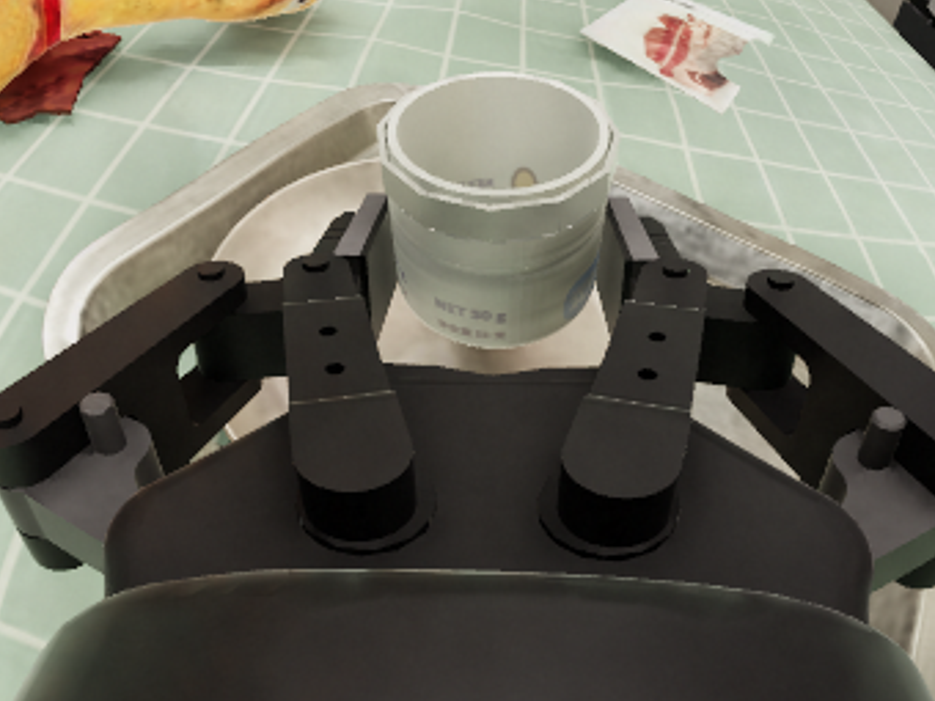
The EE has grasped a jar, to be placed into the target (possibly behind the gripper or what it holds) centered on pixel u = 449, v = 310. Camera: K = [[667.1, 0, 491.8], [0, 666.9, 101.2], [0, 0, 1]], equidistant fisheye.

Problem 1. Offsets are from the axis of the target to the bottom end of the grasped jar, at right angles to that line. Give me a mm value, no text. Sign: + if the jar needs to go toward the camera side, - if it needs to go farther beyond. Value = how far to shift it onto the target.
-5.5

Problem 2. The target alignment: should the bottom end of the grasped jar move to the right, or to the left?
Left

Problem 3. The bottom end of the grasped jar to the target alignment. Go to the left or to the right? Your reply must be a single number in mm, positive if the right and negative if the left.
-10.2

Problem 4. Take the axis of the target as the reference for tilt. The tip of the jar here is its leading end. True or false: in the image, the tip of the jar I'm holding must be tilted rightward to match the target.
False

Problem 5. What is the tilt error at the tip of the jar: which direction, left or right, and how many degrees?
Right, 10°

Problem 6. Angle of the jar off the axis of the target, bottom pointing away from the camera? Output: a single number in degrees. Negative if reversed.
0

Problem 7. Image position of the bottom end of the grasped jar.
(496, 280)

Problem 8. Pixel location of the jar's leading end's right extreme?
(587, 289)

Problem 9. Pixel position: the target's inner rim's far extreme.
(487, 166)

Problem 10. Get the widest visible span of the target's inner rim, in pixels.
483

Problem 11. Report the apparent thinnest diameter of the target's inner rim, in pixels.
376

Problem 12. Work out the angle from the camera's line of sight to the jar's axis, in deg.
43

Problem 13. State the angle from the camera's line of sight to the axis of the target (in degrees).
40

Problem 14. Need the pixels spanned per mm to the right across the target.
3.6

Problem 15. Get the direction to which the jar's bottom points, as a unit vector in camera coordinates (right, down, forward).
[0.00, 0.86, 0.52]

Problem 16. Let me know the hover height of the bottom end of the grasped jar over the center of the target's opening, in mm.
22.3

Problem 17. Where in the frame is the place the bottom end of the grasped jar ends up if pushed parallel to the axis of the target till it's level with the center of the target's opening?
(481, 334)

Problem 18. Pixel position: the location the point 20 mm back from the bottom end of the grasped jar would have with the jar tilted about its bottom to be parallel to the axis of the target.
(512, 223)

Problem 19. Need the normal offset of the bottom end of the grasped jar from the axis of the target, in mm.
11.6
